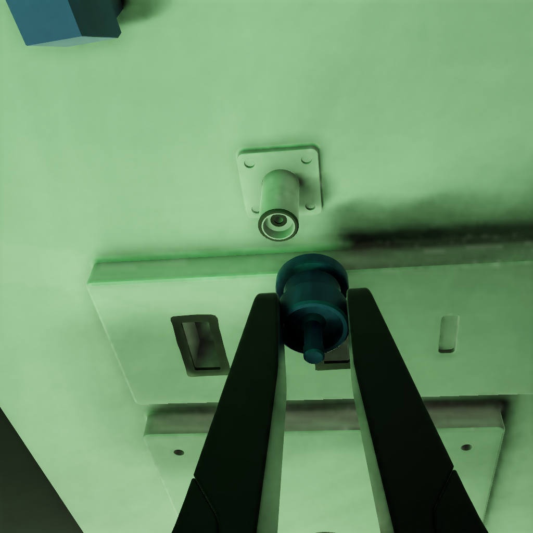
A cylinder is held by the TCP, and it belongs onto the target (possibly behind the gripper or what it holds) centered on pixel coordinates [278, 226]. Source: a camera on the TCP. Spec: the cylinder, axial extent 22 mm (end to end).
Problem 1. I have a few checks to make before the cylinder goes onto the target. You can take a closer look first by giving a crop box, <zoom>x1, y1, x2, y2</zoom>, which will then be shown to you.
<zoom>170, 180, 400, 410</zoom>
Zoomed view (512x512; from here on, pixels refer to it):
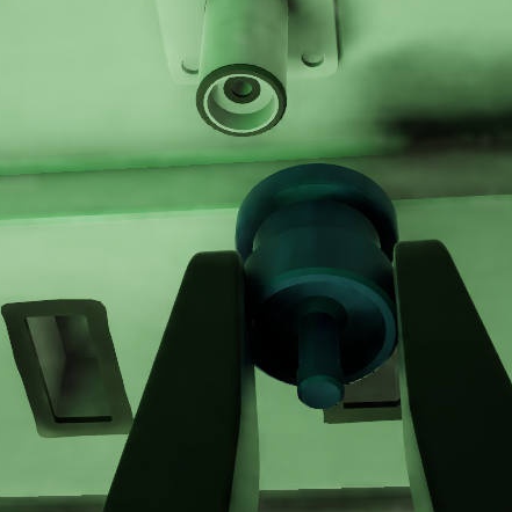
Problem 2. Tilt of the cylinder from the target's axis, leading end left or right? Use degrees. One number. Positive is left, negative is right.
0
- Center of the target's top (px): [240, 104]
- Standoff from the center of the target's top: 0.72 cm
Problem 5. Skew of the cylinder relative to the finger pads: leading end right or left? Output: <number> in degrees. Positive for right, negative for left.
1
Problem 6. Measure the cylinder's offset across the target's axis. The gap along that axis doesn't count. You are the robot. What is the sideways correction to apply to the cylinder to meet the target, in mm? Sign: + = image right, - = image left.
-7.2 mm
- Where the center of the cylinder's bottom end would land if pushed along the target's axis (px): [316, 173]
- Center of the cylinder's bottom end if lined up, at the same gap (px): [237, 154]
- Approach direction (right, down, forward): [0.05, -0.66, 0.75]
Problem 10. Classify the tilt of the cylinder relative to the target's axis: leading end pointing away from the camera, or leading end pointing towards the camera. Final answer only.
Away
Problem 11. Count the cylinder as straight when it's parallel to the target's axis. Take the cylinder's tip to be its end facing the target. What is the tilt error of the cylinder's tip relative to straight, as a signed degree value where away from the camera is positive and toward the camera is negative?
+6°
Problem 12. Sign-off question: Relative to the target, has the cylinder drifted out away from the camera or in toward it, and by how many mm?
Out away from the camera, 8.2 mm
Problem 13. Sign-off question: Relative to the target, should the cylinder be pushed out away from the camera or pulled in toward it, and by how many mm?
In toward the camera, 8.2 mm
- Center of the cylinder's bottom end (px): [316, 224]
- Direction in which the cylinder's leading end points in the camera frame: [0.05, -0.59, 0.81]
